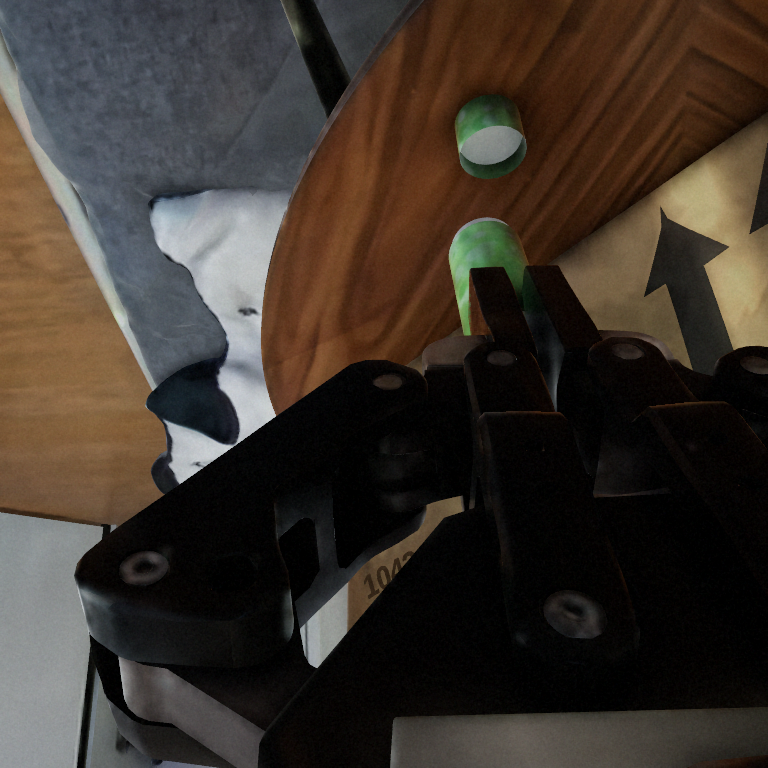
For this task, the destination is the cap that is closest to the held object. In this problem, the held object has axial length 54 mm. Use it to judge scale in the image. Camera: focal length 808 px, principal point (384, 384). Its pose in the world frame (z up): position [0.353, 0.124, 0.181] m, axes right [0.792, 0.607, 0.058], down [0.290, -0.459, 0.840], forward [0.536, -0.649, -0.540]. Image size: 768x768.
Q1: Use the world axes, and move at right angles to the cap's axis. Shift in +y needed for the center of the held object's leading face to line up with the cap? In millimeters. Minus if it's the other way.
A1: +5.1
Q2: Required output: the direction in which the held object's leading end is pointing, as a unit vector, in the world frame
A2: [0.20, -0.25, -0.95]
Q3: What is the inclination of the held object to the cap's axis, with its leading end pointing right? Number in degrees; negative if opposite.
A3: -4
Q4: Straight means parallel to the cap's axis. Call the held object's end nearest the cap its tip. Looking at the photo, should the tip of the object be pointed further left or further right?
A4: It should be pointed further right.
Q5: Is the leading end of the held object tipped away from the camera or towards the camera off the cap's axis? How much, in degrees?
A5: Away, 18 degrees
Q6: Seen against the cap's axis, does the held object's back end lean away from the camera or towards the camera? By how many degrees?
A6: Towards, 18 degrees
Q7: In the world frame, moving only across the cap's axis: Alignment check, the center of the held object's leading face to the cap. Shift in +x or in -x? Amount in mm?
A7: +x, 4.4 mm
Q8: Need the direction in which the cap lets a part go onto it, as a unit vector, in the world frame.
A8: [0.00, 0.00, -1.00]
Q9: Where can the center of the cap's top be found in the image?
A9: (490, 141)
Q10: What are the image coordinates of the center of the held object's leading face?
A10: (482, 244)
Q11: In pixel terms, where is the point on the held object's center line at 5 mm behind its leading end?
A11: (485, 254)
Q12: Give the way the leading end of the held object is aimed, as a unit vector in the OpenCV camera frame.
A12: [-0.05, -0.63, 0.78]
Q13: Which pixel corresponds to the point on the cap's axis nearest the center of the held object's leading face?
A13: (509, 239)
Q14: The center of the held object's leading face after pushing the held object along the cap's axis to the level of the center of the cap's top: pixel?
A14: (466, 146)
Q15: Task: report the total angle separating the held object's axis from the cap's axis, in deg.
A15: 18 degrees
